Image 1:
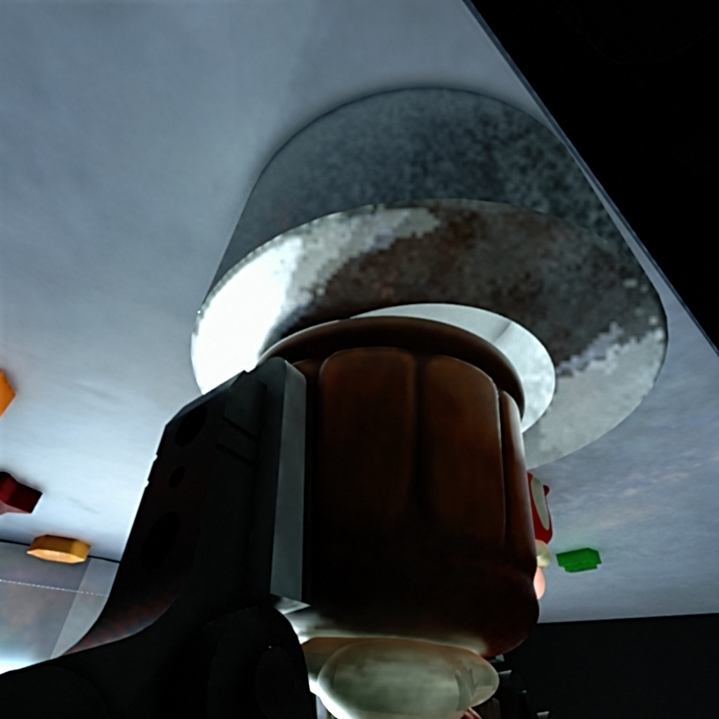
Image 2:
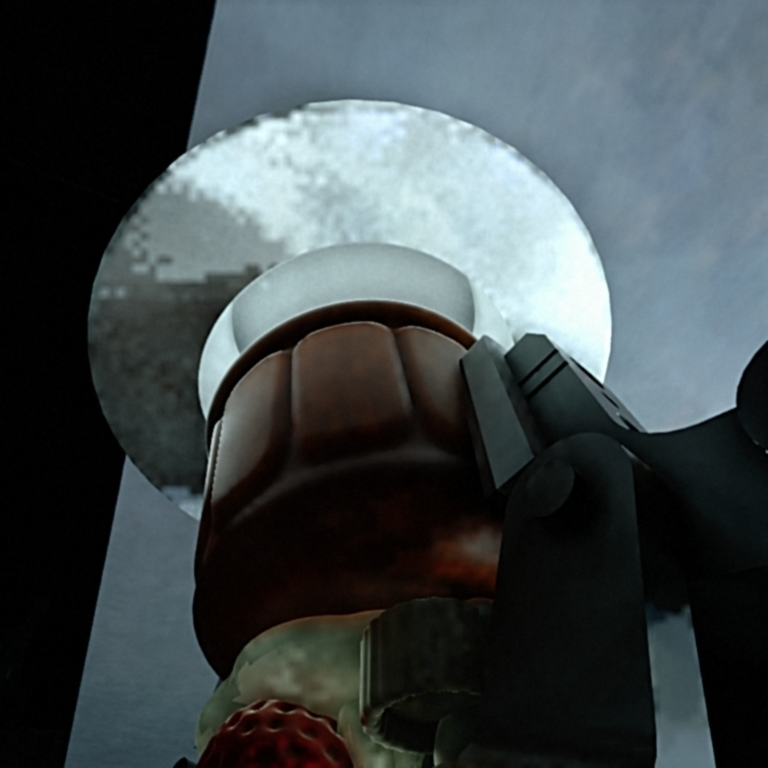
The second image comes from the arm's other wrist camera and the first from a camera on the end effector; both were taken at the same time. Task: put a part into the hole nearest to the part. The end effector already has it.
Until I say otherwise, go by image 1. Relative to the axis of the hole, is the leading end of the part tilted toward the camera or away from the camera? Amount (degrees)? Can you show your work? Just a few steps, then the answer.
If it were straight, the part would be seen about 57° from end-on
It's seen about 59° from end-on
Its tail end leans 59 - 57 = 2° away from the camera, so its leading end points toward the camera
Answer: toward, 2 degrees
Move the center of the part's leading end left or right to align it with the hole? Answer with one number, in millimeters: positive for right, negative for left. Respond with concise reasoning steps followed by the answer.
Leading end at [385, 403], hole at [414, 403]
Gap along the axis ≈ 2.2 mm
Pushed straight in, it lands at [385, 396]
Its miss has a component of 28.9 px left
Scale that way ≈ 4.08 px/mm
Offset = 28.9 / 4.08 = 7.1 mm
Answer: 7.1
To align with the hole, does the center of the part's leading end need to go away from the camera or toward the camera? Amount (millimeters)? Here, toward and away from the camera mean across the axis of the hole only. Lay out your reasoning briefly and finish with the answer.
Image 1: leading end at [385, 403], hole at [414, 403]
Image 2: leading end at [364, 432], hole at [363, 397]
Let g be the gap along the axis, d the offset away from image 1's camera, and s the offset to the right in image 1
s ≈ -7.1 mm
In image 1 it looks 0.0 mm out along the axis: 0.84 g + 0.55 d + 0.02 s = 0.0
In image 2 it looks -0.6 mm across the axis (right is positive): 0.95 d - 0.32 s = -0.6
Solving: g = 2.1 mm, d = -3.0 mm
Answer: away, 3.0 mm
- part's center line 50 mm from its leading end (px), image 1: [374, 663]
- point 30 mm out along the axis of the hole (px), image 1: [419, 528]
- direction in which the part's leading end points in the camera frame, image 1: [0.07, -0.79, 0.61]
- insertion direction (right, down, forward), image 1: [0.05, -0.77, 0.63]
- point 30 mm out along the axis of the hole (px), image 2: [373, 501]
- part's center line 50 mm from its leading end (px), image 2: [401, 679]
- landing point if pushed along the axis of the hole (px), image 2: [363, 426]
